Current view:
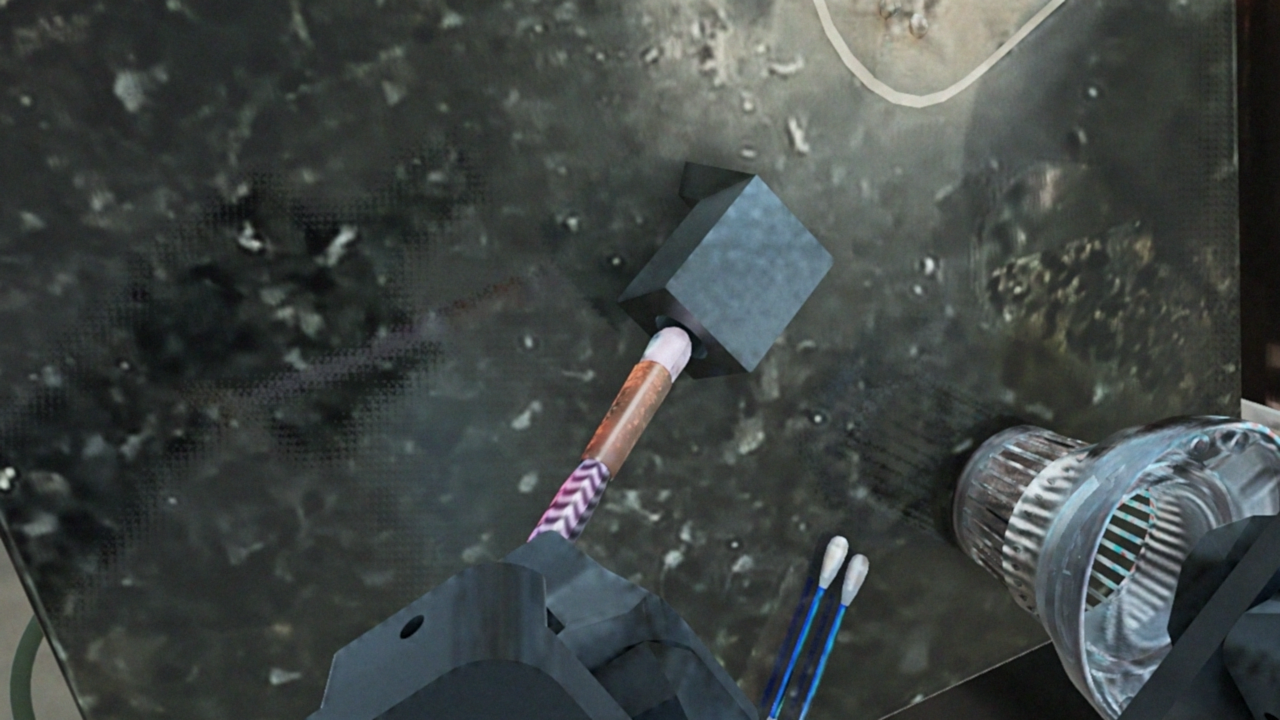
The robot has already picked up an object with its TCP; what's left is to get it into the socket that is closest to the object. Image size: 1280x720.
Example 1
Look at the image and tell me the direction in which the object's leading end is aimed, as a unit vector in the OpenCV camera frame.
[0.39, -0.60, 0.70]

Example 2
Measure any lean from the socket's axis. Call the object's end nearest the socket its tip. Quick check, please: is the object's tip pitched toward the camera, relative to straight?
No

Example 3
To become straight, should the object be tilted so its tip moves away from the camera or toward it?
It should be tilted so its tip moves toward the camera.

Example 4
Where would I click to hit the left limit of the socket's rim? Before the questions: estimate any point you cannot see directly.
[656, 317]

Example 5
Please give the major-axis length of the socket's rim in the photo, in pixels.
63 px

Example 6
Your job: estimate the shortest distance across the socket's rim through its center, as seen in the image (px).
23 px

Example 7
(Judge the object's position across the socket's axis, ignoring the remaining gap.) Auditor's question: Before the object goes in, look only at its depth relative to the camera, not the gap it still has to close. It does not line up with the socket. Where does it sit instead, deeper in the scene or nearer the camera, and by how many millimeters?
Nearer the camera, 3.1 mm

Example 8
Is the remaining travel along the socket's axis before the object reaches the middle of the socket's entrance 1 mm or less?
yes

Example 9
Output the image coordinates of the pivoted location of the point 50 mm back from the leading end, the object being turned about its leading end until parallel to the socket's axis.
[544, 503]

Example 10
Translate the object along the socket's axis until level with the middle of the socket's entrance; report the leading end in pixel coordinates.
[681, 331]

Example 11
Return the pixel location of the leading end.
[679, 334]

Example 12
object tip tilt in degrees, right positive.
-5

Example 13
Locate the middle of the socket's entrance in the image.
[681, 337]

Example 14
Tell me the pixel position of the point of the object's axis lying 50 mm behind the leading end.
[588, 482]
